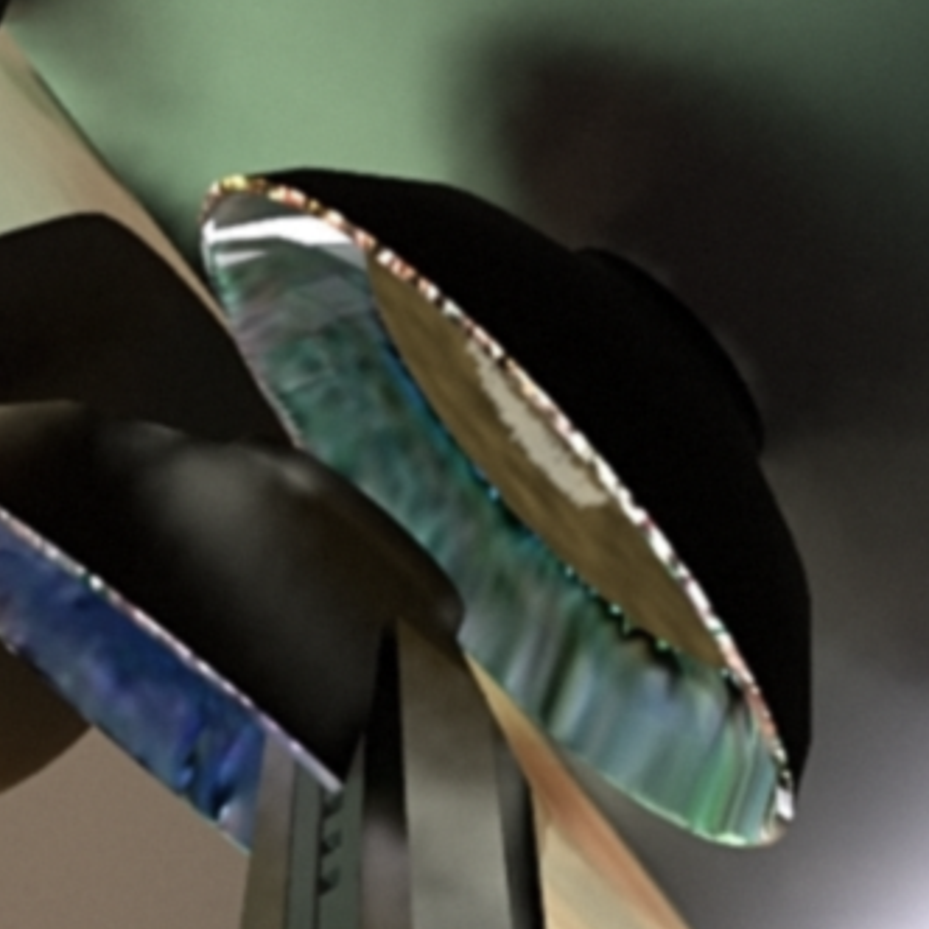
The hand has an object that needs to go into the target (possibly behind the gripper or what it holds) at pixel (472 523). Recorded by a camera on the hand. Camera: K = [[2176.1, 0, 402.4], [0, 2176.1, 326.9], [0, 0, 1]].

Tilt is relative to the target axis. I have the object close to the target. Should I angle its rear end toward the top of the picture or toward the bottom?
Top
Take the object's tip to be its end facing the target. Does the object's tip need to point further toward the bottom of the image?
Yes
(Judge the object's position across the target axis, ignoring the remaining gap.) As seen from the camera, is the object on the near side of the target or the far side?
far
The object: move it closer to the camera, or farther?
Closer
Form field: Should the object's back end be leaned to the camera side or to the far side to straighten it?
The back end should be leaned 2° to the far side.
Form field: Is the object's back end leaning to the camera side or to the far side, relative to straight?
The back end leans 2° to the camera side.
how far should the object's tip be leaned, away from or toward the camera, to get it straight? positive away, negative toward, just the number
-2°
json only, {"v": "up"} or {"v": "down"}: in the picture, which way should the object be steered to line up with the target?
{"v": "down"}
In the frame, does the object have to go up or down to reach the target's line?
It has to go down in the frame.
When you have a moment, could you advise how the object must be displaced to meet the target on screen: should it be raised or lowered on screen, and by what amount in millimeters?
Lowered, 7.4 mm
